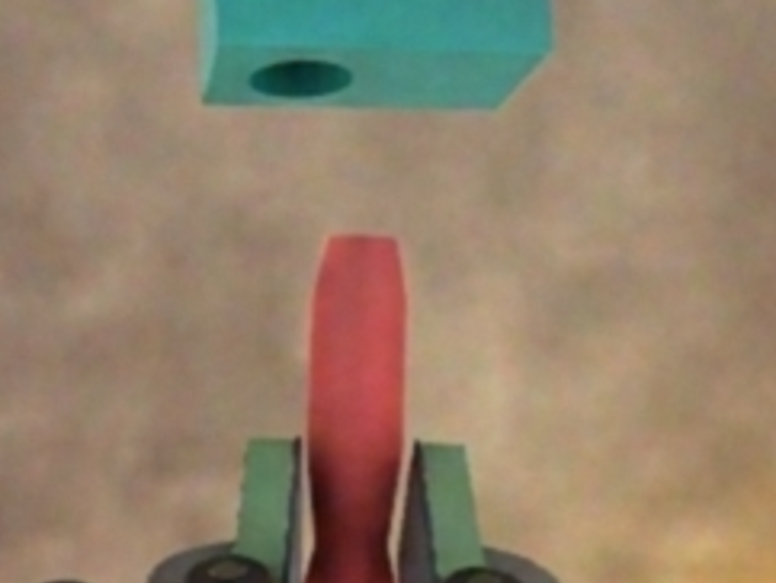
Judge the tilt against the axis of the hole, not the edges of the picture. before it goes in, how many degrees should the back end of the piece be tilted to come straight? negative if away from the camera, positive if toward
+7°
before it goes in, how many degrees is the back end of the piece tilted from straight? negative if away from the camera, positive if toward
-7°
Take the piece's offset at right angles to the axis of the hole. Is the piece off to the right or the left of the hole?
It's off to the right.
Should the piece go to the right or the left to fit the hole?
It should go to the left.
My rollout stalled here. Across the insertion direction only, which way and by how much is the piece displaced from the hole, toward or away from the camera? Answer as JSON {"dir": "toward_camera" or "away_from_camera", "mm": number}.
{"dir": "away_from_camera", "mm": 6}
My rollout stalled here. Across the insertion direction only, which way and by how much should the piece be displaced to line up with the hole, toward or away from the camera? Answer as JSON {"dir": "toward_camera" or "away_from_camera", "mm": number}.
{"dir": "toward_camera", "mm": 6}
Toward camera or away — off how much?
6 mm away from the camera.
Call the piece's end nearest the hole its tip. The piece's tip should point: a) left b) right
a
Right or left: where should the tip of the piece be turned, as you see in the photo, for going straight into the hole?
left
